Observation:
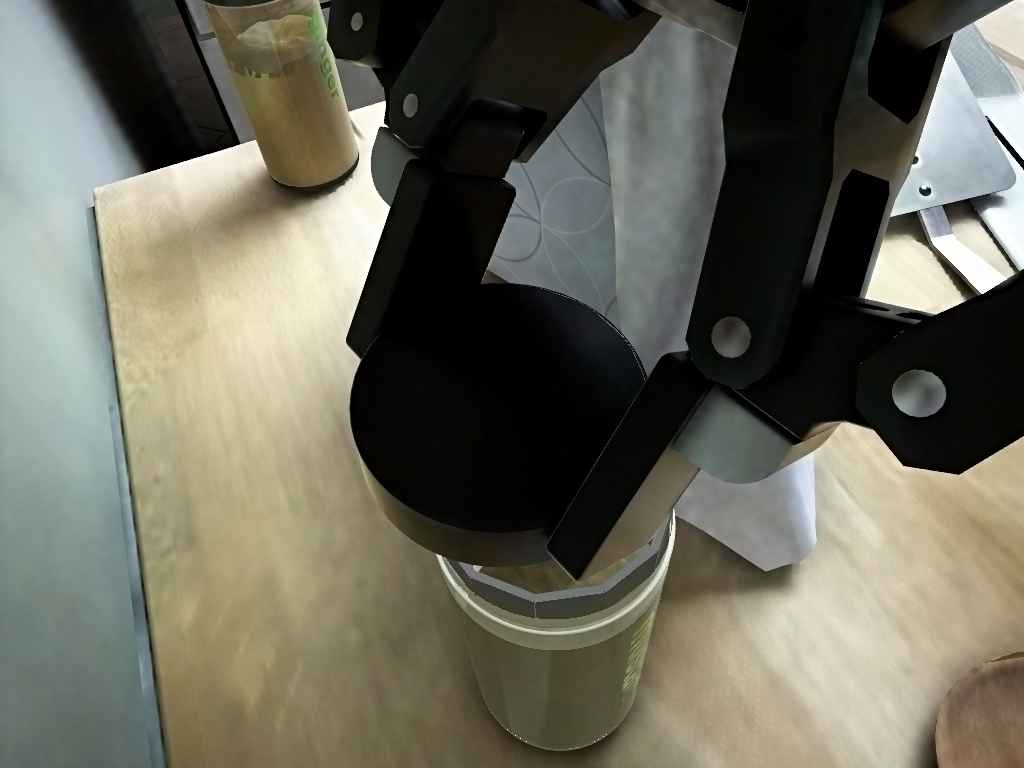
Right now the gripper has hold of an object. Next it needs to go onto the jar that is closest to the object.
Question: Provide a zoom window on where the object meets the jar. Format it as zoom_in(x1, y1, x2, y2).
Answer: zoom_in(210, 120, 760, 670)
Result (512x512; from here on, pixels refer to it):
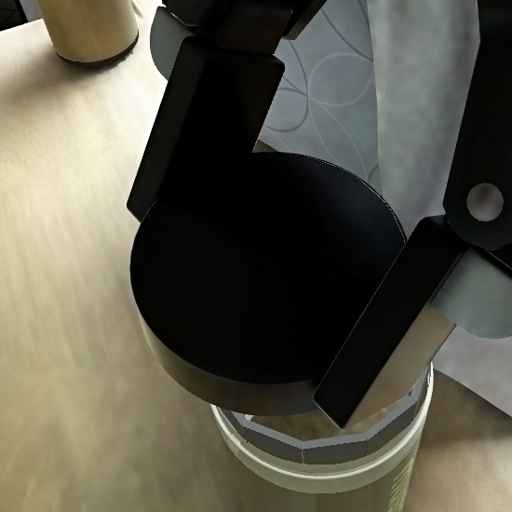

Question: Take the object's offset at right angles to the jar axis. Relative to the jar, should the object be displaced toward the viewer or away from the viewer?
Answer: Toward the viewer

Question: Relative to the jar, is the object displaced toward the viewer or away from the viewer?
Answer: Away from the viewer

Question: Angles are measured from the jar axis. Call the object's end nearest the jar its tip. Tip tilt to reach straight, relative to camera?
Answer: 2° toward the camera.

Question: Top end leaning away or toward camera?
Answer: toward

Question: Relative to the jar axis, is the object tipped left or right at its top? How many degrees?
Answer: 3 degrees right
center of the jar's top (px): (316, 337)
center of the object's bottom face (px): (271, 291)
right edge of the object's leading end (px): (401, 282)
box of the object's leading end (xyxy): [140, 192, 403, 416]
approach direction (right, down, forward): [0.07, 0.61, 0.79]
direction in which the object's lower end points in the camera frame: [0.01, 0.59, 0.81]
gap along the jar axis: 6 mm
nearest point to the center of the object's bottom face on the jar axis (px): (315, 320)
